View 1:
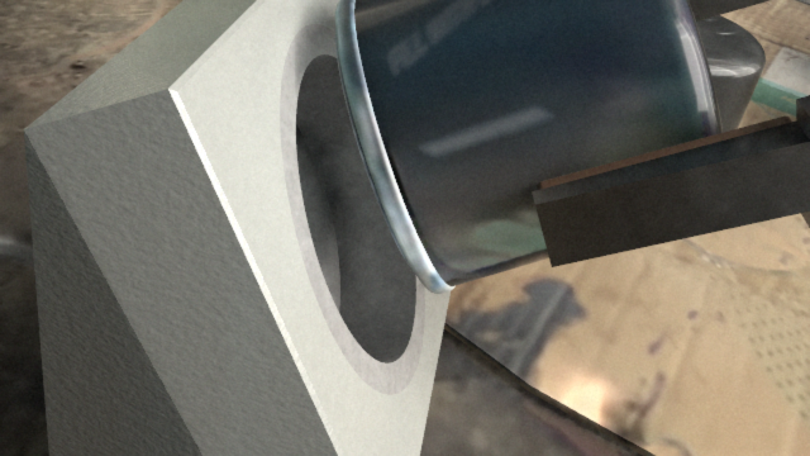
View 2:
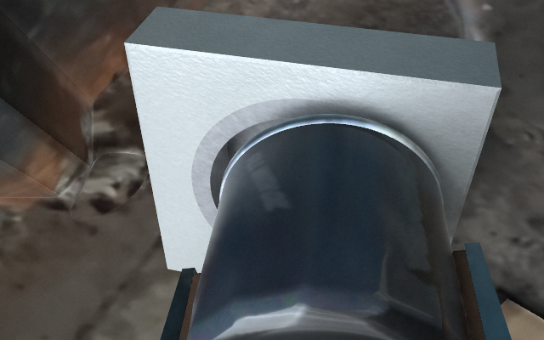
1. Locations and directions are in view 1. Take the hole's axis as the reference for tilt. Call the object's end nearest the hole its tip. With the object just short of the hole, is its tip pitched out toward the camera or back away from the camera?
Out toward the camera
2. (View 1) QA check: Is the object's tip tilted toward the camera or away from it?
The tip is tilted 6.1° toward the camera.
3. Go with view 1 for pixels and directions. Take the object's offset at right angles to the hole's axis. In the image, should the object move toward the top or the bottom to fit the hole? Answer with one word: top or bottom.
bottom
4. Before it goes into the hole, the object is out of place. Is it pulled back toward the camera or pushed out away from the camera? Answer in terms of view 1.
Pushed out
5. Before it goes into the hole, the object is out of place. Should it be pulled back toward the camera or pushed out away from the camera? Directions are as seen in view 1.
Pulled back
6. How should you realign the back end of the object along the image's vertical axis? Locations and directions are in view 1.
Tilt it down
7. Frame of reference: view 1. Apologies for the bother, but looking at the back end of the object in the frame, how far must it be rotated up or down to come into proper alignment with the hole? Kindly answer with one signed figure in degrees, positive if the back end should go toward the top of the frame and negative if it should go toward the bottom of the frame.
-4.5°
